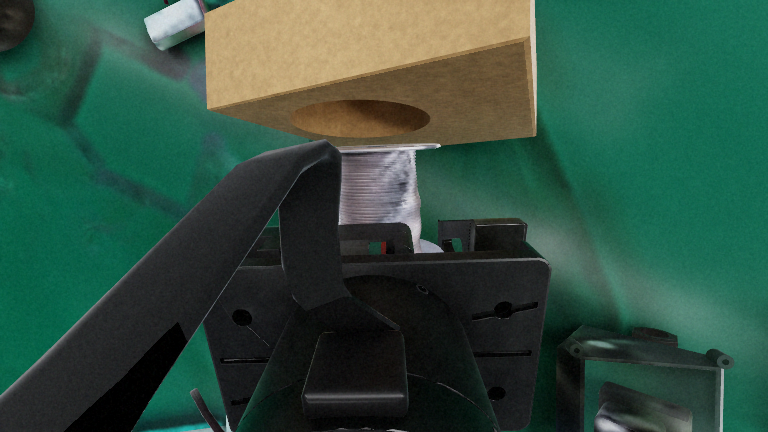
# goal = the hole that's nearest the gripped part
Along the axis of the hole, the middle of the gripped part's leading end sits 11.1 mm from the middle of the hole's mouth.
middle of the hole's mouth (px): (360, 122)
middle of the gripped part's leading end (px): (371, 145)
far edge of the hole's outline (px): (361, 137)
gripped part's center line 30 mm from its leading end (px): (374, 205)
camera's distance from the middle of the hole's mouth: 16.1 cm
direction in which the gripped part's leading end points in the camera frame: [-0.03, -0.97, -0.24]
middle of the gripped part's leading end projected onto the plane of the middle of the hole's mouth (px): (371, 123)
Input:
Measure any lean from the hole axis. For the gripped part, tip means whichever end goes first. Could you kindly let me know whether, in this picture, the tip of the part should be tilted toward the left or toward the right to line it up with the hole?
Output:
The tip should be tilted toward the right.
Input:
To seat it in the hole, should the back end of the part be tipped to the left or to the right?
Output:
left
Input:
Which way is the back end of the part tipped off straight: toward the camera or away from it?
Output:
The back end is tipped away from the camera.
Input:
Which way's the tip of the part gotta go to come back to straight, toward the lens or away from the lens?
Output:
Away
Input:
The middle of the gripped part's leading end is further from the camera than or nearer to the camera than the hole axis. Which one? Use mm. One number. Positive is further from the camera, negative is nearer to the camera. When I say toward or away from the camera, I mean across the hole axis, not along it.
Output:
1
